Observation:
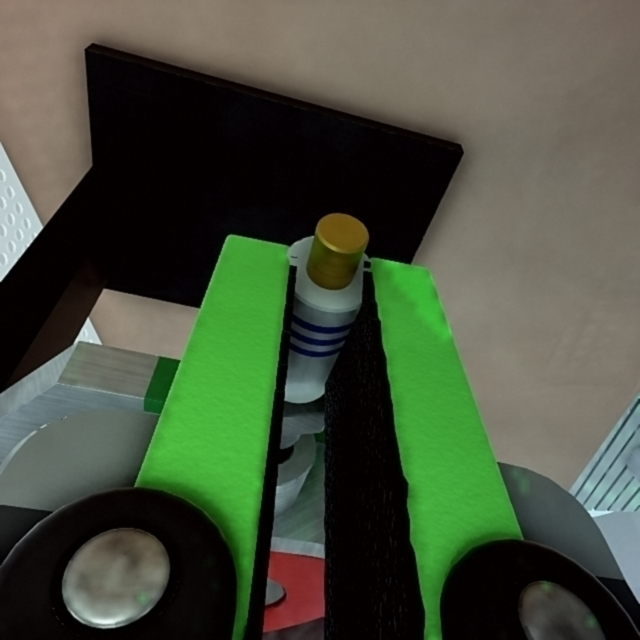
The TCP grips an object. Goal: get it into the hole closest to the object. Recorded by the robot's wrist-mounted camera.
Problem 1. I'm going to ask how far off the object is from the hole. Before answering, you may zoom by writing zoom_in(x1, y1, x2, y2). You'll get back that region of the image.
zoom_in(170, 280, 420, 530)
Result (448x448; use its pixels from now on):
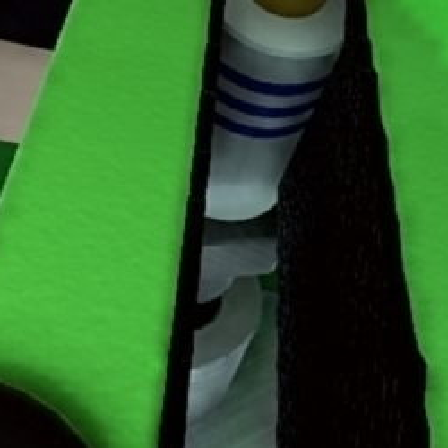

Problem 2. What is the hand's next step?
Swing the object's tail end 13° further from the camera, pivoting on its leading end. Then slide it straight in.

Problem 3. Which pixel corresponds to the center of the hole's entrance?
(180, 289)

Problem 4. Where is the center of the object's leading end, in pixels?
(193, 261)

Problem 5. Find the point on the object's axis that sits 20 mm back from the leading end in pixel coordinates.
(219, 184)

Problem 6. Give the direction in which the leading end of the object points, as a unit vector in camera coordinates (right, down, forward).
[-0.19, 0.55, 0.82]

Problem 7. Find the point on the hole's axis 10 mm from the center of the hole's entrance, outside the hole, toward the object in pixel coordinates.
(196, 240)

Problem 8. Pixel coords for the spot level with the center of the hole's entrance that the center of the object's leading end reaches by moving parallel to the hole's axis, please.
(184, 288)

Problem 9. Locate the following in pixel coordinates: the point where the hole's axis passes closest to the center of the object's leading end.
(189, 262)

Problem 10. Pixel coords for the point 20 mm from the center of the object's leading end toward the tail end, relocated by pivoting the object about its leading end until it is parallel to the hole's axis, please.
(231, 148)
